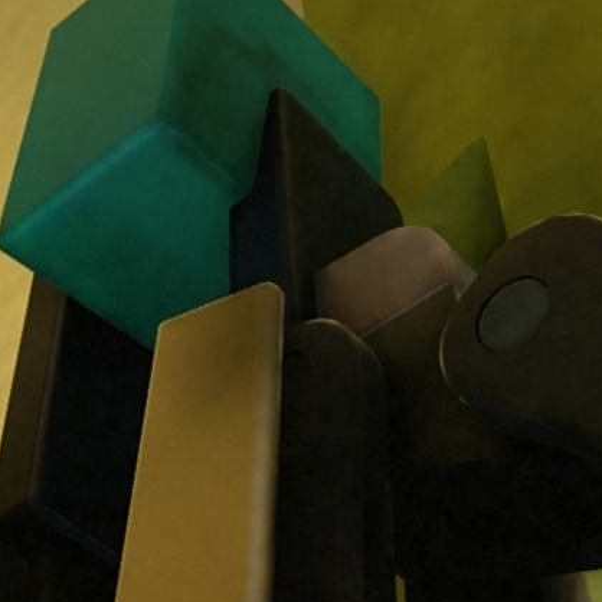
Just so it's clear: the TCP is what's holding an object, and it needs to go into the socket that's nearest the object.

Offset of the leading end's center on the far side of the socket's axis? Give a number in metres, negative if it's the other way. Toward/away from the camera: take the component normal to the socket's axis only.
-0.0027
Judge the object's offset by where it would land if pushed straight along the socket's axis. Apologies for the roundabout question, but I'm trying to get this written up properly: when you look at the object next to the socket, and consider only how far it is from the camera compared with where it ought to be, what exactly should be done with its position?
Move it farther from the camera
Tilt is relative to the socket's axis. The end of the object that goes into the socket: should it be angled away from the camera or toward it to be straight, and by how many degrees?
Toward the camera, 2°
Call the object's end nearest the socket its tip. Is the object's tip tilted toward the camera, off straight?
No.
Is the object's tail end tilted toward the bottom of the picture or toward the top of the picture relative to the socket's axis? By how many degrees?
14 degrees up
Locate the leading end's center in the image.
[310, 244]
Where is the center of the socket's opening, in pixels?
[442, 292]
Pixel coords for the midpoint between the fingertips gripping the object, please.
[216, 230]
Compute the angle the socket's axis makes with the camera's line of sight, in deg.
48
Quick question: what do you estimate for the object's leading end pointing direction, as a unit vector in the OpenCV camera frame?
[0.62, 0.55, 0.56]
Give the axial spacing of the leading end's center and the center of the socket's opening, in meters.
0.0239
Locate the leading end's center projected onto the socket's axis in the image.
[299, 235]
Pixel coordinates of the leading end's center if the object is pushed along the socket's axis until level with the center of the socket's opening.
[455, 301]
